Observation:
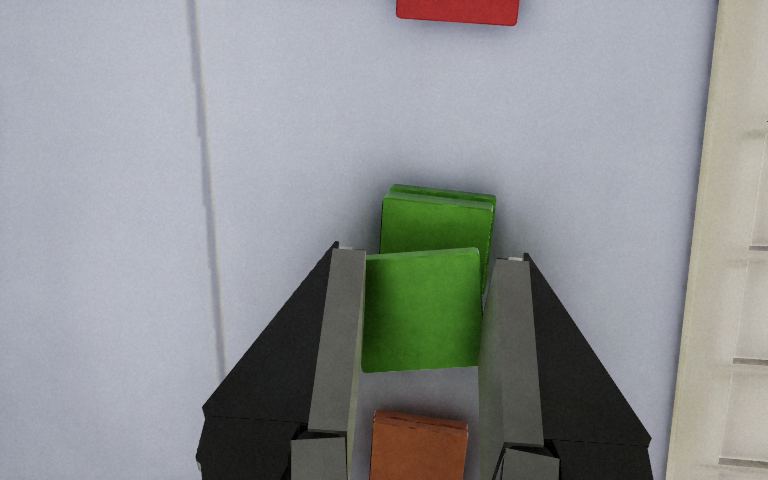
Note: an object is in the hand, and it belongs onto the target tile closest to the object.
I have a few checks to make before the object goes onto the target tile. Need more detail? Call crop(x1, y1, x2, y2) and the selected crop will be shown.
crop(260, 110, 550, 400)
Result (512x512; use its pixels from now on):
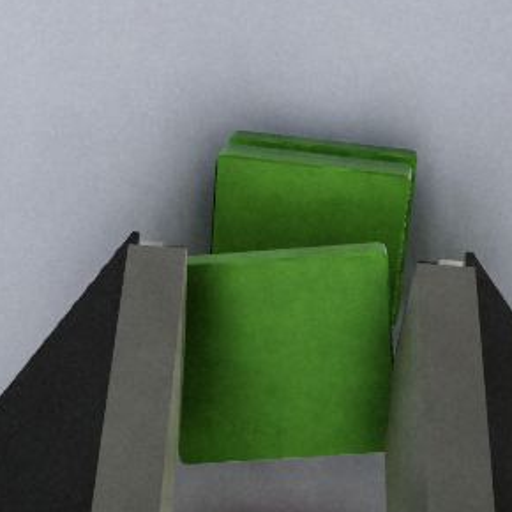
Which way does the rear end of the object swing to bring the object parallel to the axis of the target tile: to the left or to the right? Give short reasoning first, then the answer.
Leading end at (279, 350)
10 mm back along its center line: (279, 393)
If it were straight, that would be at (267, 391)
The difference has a component of 12.1 px to the right
At about 9.22 px/mm, that's 12.1 / 9.22 = 1.3 mm
Its rear end leans asin(1.3 / 10) = 7° that way, so its leading end points to the left
So: left
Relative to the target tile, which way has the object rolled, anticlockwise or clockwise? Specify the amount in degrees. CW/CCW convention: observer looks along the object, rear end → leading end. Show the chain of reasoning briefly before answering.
Across its leading end, its midline runs from (169, 358) to (391, 343)
Matched to the target tile, that would run from (169, 342) to (391, 358)
So it's rolled about 9° anticlockwise
So: anticlockwise, 9 degrees
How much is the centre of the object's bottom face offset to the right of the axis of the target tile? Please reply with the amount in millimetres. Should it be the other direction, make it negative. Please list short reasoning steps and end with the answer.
Leading end at (279, 350), target tile at (304, 255)
Gap along the axis ≈ 28.2 mm
Pushed straight on, it lands at (307, 257)
Its miss has a component of 4.1 px to the right
Scale that way ≈ 7.44 px/mm
Offset = 4.1 / 7.44 = 0.6 mm
So: 0.6
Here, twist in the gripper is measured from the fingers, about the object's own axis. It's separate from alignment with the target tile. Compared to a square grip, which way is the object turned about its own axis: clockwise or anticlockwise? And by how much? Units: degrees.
anticlockwise, 9 degrees
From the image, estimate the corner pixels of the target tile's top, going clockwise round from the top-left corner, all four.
(215, 153), (411, 175), (390, 353), (204, 328)
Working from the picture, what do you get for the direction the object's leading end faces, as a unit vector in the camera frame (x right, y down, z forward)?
[0.04, -0.38, 0.92]
